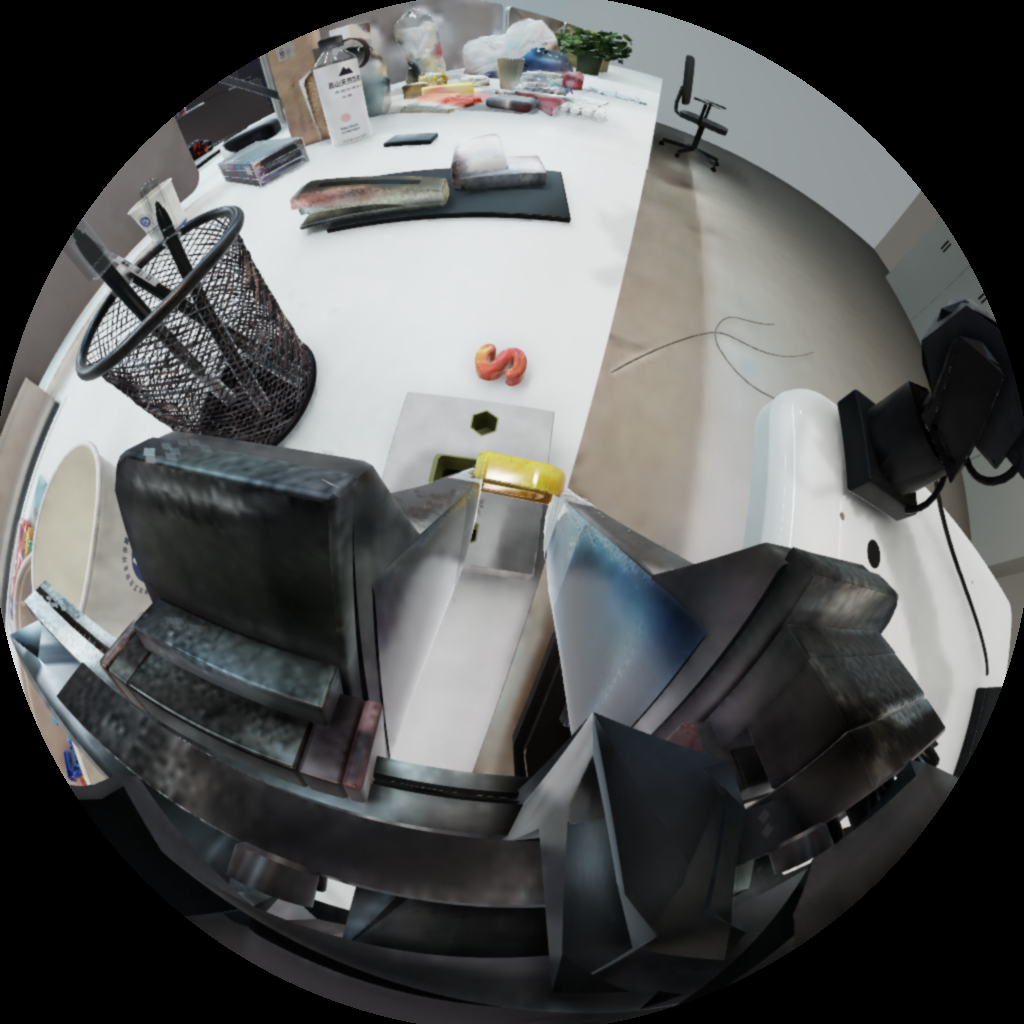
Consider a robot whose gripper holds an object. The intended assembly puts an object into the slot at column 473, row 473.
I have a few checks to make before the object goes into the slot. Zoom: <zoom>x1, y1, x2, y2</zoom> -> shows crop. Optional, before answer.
<zoom>370, 380, 620, 630</zoom>
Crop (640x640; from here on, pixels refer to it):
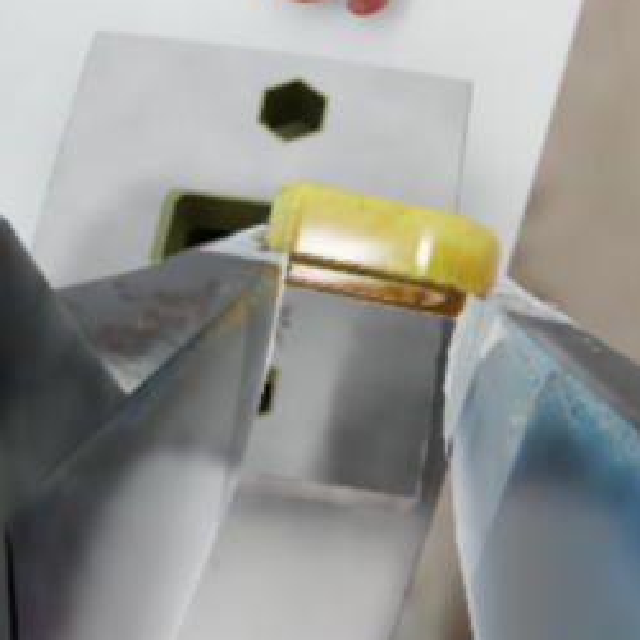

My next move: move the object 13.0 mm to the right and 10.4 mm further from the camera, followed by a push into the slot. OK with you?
Not yet. That move goes the wrong way. Swing the object's tail end 3° to the left and 9° further from the camera, pivoting on its leading end. Shift the object 13.0 mm to the left and 10.4 mm further from the camera. Then guide it straight in.

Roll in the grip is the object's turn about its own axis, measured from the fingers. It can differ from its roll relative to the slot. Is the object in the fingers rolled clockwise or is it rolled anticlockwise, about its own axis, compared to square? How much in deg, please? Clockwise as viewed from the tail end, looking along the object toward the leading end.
0°

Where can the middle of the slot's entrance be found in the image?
(266, 239)

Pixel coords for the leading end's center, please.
(370, 272)

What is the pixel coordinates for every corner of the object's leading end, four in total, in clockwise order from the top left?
(278, 223), (472, 263), (462, 321), (266, 282)

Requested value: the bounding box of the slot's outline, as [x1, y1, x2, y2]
[161, 191, 370, 290]

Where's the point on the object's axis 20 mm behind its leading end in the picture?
(394, 234)

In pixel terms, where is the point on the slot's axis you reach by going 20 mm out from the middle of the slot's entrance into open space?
(257, 177)

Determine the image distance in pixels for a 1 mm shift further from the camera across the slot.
6.9

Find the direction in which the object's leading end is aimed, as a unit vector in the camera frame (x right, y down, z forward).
[-0.11, 0.11, 0.99]

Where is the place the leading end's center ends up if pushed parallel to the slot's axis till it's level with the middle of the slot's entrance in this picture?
(363, 312)

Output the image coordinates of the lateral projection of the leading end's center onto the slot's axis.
(259, 191)

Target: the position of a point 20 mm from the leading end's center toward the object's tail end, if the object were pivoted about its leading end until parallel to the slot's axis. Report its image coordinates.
(382, 204)
